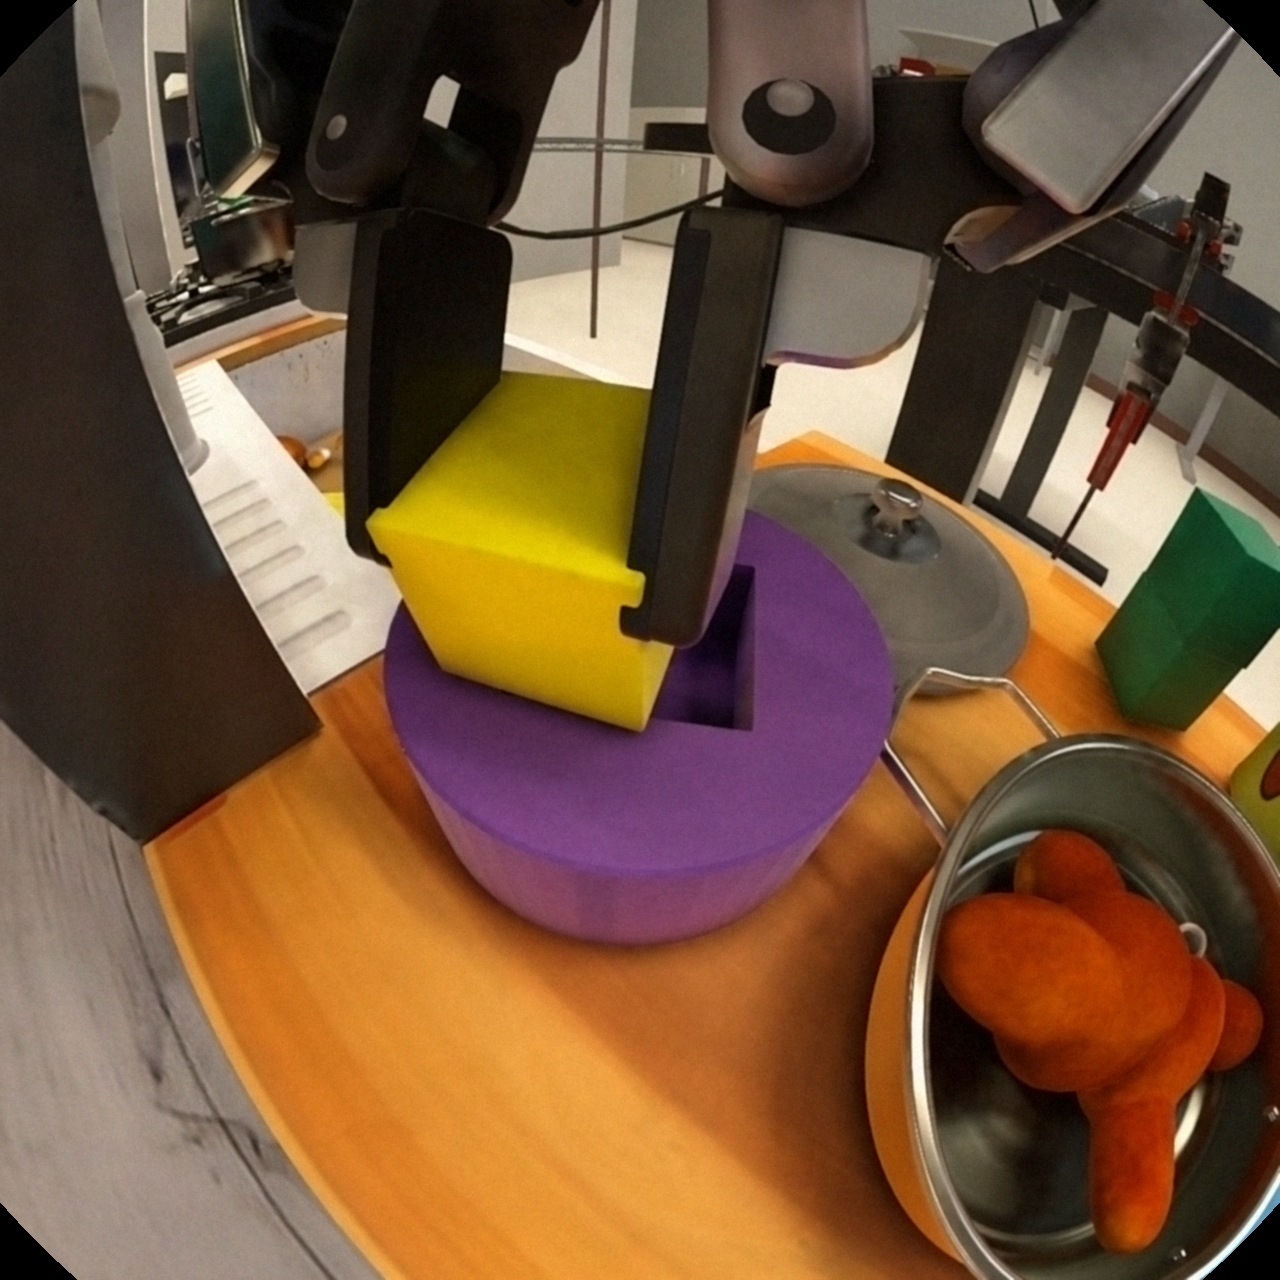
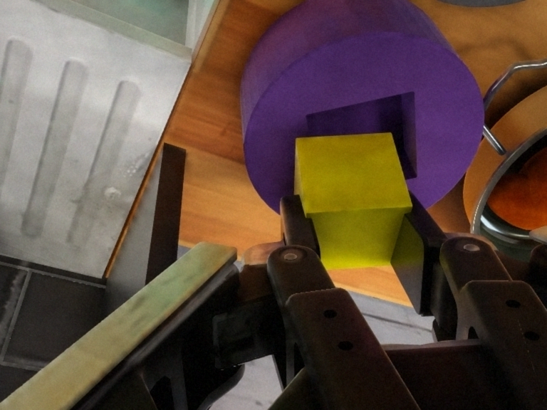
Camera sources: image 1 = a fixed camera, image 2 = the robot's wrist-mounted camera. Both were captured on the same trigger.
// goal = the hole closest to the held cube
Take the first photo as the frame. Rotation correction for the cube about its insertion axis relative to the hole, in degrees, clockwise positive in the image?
-10
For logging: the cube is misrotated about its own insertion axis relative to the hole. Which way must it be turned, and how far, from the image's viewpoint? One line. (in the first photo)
counterclockwise 10 degrees
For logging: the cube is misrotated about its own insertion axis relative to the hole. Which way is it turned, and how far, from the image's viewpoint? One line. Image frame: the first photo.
clockwise 10 degrees
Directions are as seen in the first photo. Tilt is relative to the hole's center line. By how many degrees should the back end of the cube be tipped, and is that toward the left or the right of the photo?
4°, toward the right.
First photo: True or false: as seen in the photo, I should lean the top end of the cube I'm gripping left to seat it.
False
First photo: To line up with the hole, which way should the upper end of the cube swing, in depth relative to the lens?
Away from the lens
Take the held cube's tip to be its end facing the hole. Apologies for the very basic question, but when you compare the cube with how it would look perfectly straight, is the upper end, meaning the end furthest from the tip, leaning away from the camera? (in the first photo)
No
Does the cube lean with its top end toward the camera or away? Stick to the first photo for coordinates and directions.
toward
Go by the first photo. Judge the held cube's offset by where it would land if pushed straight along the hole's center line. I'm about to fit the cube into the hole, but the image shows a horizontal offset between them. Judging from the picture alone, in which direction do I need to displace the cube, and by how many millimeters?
Right, 9.4 mm.
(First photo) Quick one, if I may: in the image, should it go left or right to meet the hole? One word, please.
right
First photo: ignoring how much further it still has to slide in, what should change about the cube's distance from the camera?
make it farther
